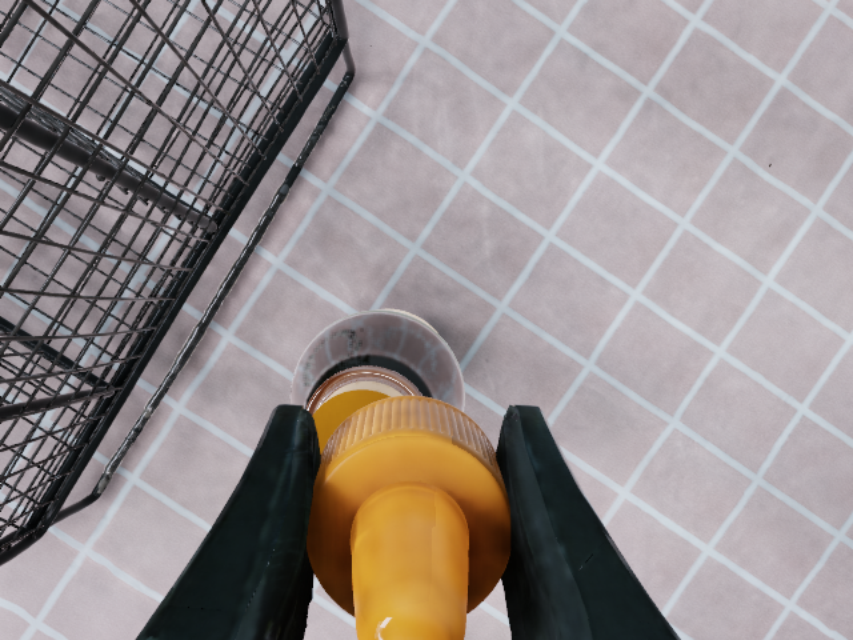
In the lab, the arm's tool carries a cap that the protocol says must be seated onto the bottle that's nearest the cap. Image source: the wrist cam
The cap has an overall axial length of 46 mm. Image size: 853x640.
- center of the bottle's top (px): [361, 449]
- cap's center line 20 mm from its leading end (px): [409, 537]
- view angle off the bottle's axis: 14°
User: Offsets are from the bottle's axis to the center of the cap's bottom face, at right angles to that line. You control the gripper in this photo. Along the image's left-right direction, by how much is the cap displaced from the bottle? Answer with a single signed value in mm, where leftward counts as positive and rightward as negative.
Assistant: -10 mm
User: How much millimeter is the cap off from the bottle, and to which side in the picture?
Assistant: 10 mm to the right
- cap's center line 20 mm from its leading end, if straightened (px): [408, 526]
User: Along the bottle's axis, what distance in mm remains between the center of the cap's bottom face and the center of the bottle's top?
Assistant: Hard to tell when looking along the axis: probably 16 to 31 mm. A side view would settle it.
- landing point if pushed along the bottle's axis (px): [409, 449]
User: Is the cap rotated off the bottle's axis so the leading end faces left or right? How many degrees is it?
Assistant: 0°
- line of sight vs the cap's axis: 21°
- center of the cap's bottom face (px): [409, 485]
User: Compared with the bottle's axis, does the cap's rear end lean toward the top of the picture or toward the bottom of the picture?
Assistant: down
